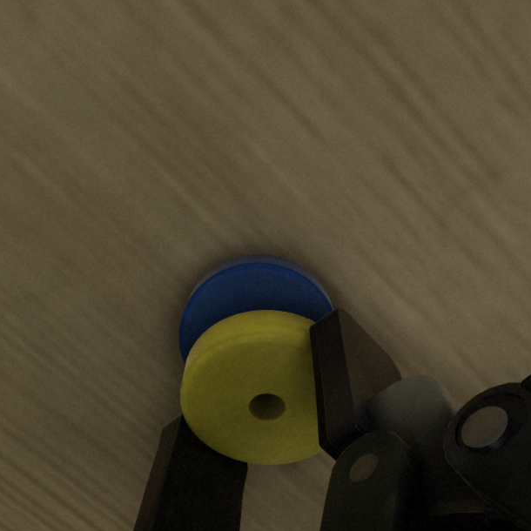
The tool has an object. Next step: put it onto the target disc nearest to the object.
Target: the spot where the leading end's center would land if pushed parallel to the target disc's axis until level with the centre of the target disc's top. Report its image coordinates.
(267, 363)
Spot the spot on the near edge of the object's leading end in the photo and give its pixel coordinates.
(271, 307)
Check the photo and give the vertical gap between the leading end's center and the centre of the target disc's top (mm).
6.7 mm
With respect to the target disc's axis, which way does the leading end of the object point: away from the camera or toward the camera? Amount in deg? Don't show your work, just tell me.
Toward, 15.1°
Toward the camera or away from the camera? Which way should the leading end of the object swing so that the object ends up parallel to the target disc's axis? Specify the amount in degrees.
Away, 15.1°
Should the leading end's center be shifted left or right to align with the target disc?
Left
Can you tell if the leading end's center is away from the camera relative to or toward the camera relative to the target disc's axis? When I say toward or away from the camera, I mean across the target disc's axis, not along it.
Away
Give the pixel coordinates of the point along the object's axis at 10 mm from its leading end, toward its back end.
(266, 406)
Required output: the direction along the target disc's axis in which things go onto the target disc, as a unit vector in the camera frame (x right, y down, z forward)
[0.07, -0.34, 0.94]
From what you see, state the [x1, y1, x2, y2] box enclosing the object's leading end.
[185, 307, 350, 434]
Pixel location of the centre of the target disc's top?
(257, 342)
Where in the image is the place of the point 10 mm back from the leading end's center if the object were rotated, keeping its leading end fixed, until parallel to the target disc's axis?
(266, 396)
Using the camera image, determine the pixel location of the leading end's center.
(267, 376)
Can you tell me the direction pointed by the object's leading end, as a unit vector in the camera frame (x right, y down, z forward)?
[0.06, -0.58, 0.82]
